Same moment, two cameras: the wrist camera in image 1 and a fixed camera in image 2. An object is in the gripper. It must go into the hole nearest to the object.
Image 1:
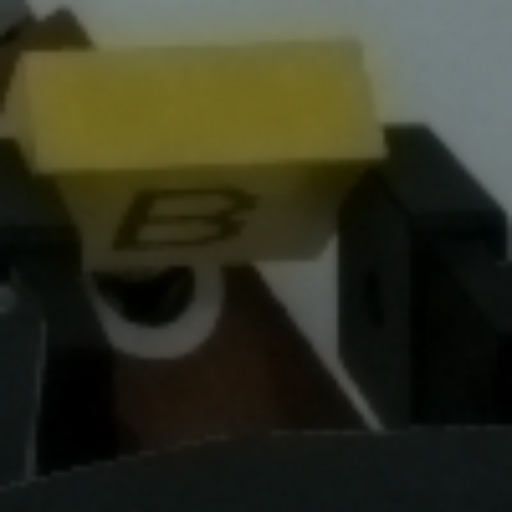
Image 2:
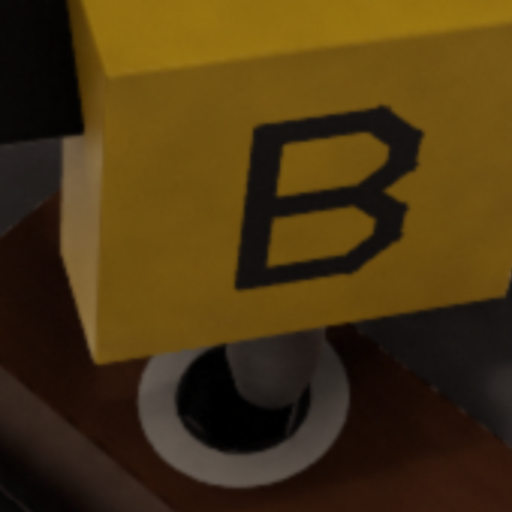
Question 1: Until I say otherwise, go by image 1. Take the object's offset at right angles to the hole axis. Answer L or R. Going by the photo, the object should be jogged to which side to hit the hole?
R
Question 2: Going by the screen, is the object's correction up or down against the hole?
The correction is down on the screen.
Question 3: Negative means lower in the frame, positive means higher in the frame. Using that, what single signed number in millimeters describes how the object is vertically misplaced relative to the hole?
+1 mm
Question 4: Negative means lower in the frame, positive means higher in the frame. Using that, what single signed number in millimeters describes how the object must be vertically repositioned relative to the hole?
-1 mm
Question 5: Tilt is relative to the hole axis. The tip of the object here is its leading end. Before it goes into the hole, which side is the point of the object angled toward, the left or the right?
It's angled toward the right.
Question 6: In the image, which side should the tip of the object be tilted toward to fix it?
Left
